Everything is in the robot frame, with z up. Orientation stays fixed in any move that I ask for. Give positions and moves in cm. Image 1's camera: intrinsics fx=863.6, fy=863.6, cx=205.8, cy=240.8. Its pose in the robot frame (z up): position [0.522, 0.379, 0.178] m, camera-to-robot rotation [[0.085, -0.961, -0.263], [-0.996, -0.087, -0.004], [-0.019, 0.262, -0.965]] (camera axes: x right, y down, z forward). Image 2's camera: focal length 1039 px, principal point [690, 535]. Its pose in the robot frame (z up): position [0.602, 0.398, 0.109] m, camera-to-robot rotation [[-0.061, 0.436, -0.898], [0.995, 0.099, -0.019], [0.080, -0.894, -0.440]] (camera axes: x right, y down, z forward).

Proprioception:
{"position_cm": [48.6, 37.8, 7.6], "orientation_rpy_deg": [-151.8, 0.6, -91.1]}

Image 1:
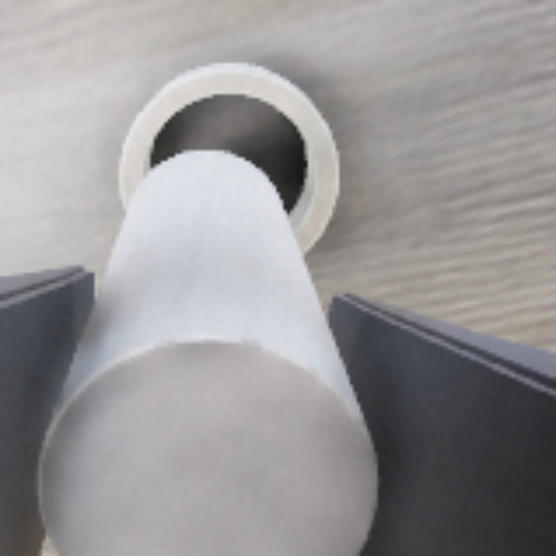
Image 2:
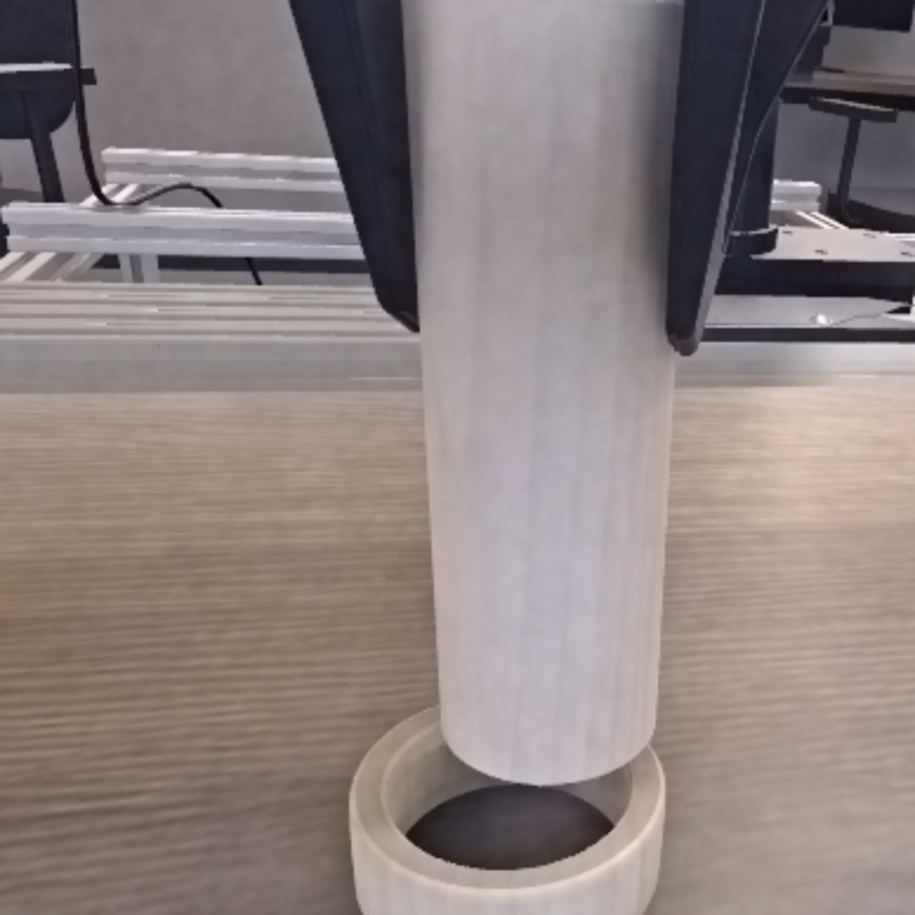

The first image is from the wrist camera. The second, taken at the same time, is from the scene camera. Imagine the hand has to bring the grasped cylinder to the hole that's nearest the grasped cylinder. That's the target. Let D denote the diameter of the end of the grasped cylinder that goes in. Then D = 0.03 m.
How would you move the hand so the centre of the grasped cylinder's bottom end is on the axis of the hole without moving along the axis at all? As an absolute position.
[49.5, 37.4, 7.6]

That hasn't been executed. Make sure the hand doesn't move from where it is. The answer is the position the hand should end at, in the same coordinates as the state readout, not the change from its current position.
[48.6, 37.8, 7.6]

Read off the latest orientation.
[-151.8, 0.6, -91.1]
